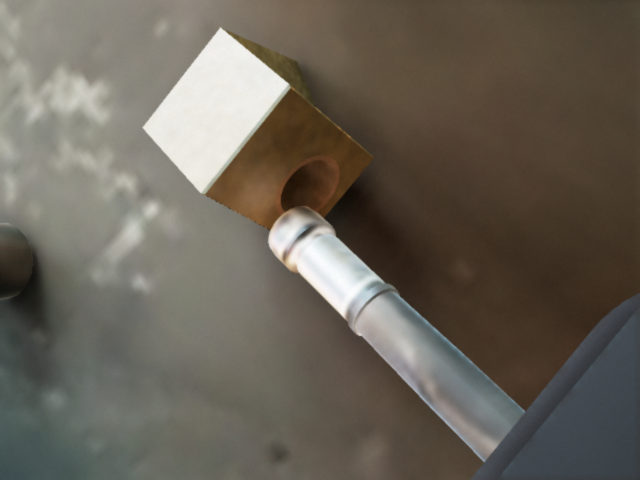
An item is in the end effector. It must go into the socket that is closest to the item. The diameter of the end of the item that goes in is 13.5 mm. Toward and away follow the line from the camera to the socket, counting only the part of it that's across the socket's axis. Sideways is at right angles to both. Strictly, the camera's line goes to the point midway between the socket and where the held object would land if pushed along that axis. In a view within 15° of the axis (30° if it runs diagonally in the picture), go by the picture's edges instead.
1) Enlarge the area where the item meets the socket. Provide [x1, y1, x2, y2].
[170, 90, 480, 400]
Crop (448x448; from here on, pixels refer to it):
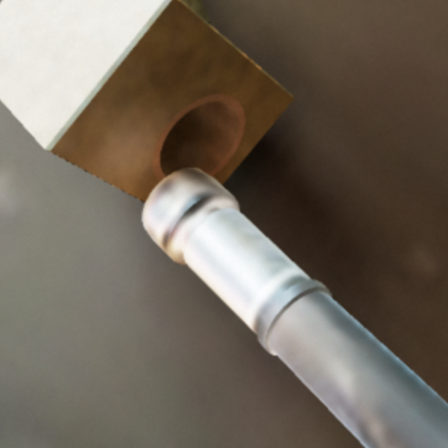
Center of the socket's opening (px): (199, 142)
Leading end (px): (172, 198)
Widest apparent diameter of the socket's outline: 96 px
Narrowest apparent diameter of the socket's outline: 60 px
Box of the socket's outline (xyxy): [159, 101, 238, 182]
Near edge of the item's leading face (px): (153, 180)
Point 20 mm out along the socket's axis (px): (273, 213)
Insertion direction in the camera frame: [-0.58, -0.58, 0.57]
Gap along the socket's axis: 6.9 mm
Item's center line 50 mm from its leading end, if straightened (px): (384, 416)
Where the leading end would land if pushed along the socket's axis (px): (149, 174)
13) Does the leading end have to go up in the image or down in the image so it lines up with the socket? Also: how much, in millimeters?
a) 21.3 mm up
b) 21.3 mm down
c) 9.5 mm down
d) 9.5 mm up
d
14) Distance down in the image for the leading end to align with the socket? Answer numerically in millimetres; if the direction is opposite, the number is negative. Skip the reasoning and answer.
-9.5
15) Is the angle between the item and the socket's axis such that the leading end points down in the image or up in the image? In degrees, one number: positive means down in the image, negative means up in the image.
1
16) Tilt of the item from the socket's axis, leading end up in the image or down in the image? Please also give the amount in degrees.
Down, 1°
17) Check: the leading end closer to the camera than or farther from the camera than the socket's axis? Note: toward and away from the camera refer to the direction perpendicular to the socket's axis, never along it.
Closer
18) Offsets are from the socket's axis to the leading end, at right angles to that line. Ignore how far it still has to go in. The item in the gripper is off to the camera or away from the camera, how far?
To the camera, 3.7 mm.
